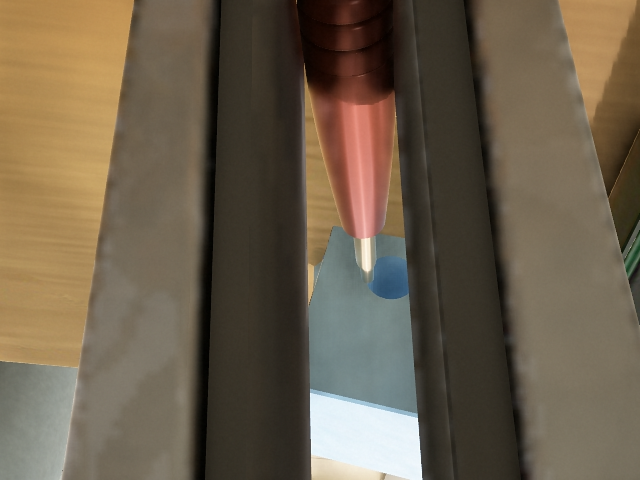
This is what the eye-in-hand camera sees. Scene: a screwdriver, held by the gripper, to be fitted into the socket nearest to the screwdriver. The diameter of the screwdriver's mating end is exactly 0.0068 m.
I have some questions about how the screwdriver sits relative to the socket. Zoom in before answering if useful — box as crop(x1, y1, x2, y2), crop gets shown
crop(280, 170, 470, 360)
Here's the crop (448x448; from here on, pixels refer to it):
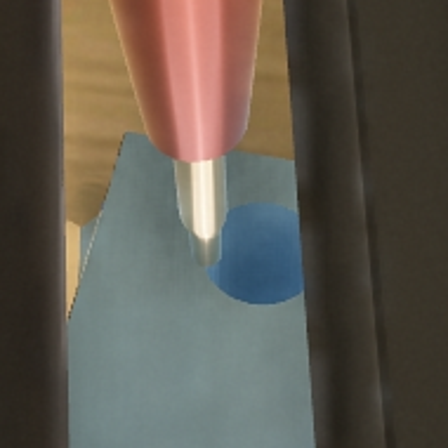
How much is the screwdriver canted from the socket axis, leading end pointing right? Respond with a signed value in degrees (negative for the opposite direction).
1.5
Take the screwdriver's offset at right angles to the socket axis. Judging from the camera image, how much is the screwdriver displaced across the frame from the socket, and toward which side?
4 mm toward the left
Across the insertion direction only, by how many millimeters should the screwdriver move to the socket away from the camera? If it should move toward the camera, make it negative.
+2 mm
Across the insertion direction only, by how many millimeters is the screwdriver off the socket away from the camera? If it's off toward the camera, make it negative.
-2 mm
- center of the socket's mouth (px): [261, 252]
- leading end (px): [207, 267]
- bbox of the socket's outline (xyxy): [202, 202, 320, 304]
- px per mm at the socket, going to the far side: 11.4
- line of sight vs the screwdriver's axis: 29.0°
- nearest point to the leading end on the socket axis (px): [262, 241]
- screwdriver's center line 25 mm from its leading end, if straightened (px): [202, 64]
